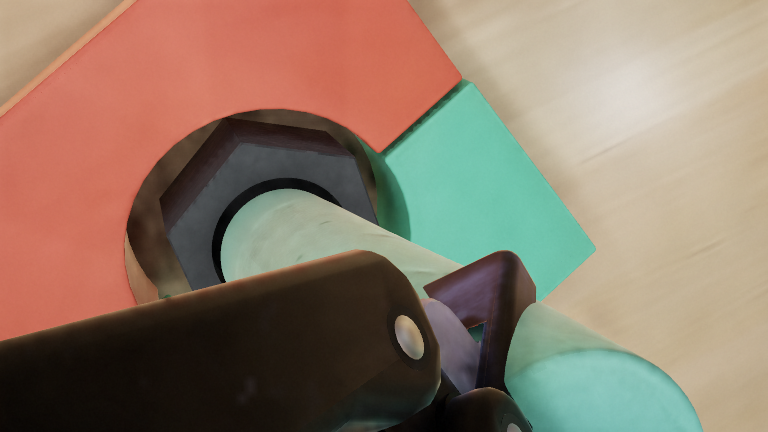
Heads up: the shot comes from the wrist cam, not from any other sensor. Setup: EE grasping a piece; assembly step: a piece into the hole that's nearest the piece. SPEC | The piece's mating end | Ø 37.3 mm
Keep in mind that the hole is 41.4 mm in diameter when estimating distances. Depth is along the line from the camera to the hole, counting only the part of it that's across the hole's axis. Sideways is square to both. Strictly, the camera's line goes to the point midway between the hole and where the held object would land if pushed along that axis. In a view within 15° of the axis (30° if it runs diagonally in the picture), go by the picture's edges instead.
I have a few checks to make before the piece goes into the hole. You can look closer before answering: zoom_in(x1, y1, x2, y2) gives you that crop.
zoom_in(150, 60, 450, 360)
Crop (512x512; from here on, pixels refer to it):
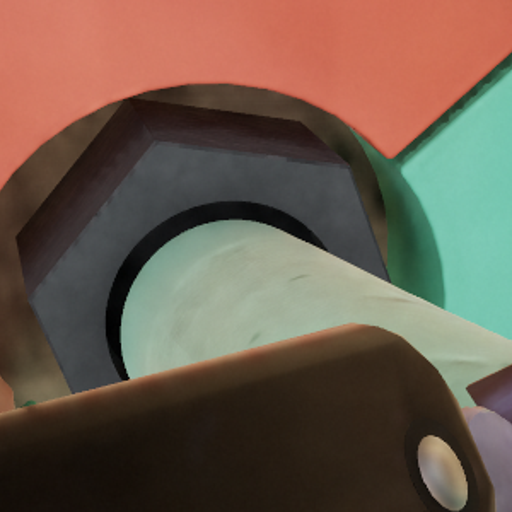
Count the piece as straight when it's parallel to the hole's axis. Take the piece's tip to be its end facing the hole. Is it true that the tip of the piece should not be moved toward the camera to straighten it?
No
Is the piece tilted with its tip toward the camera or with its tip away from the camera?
It's tilted 6.7° with its tip away from the camera.
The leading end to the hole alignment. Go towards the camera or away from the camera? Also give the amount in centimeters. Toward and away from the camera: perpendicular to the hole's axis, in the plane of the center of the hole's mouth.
away, 0.03 cm
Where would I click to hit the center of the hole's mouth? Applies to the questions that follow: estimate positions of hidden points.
[227, 317]
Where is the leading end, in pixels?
[230, 329]
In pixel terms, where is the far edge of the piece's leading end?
[282, 419]
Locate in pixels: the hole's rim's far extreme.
[280, 412]
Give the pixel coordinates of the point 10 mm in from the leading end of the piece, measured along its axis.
[244, 340]
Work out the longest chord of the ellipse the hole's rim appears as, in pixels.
243 px
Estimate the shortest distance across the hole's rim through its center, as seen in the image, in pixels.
222 px
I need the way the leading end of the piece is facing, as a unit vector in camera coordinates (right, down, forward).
[-0.33, -0.15, 0.93]
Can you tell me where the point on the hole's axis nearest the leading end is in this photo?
[233, 328]
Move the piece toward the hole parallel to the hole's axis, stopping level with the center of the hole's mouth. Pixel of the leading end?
[224, 318]
